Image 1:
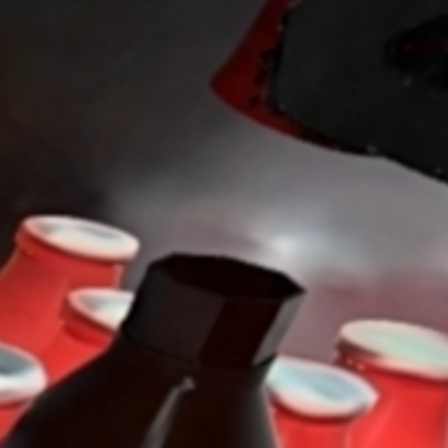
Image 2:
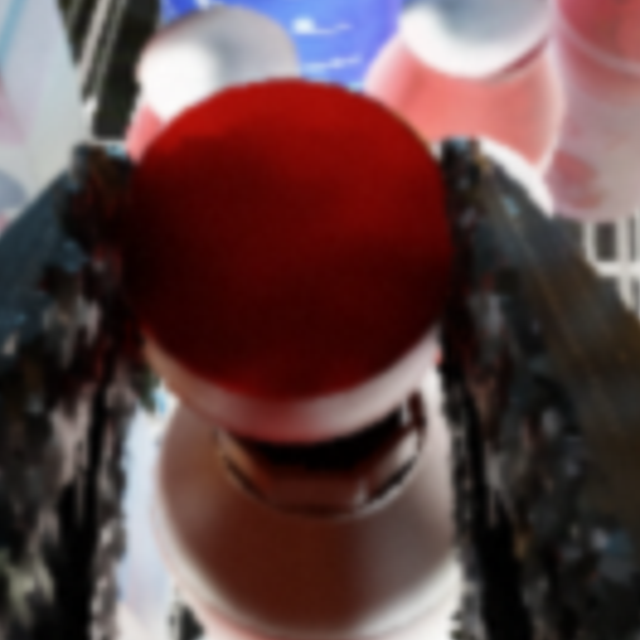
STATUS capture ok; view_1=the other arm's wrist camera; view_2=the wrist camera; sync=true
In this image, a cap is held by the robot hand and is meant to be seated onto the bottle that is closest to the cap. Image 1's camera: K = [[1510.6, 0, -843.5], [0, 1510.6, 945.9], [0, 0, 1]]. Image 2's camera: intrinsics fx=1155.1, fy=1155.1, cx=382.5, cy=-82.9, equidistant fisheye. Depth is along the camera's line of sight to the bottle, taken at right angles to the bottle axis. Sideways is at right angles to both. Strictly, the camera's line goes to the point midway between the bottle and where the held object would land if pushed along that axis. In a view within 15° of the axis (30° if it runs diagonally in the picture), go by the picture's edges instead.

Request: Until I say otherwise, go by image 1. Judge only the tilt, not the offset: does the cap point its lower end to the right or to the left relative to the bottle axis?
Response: left
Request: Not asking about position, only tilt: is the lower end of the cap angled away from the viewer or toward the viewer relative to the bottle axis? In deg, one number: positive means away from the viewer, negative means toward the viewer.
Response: 2
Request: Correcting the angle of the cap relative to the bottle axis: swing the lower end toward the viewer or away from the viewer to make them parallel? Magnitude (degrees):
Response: toward, 2°
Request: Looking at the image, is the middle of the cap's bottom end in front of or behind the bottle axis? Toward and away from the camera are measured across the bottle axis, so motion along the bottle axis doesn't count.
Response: in front
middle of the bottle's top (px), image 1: [225, 276]
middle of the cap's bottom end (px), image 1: [304, 113]
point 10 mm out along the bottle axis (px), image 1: [255, 215]
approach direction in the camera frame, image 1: [-0.03, 0.73, 0.68]
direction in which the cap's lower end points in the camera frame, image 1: [-0.15, 0.63, 0.76]
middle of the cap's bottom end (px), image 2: [290, 282]
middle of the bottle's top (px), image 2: [317, 382]
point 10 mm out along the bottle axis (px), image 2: [316, 348]
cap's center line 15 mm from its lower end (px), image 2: [286, 231]
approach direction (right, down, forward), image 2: [-0.04, 0.71, 0.71]
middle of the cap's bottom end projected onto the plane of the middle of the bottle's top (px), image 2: [297, 384]
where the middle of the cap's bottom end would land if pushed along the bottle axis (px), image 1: [222, 279]
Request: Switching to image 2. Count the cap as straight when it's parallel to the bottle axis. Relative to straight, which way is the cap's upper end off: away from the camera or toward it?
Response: Its upper end is off toward the camera.
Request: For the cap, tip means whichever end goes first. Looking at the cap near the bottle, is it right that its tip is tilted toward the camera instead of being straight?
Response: No
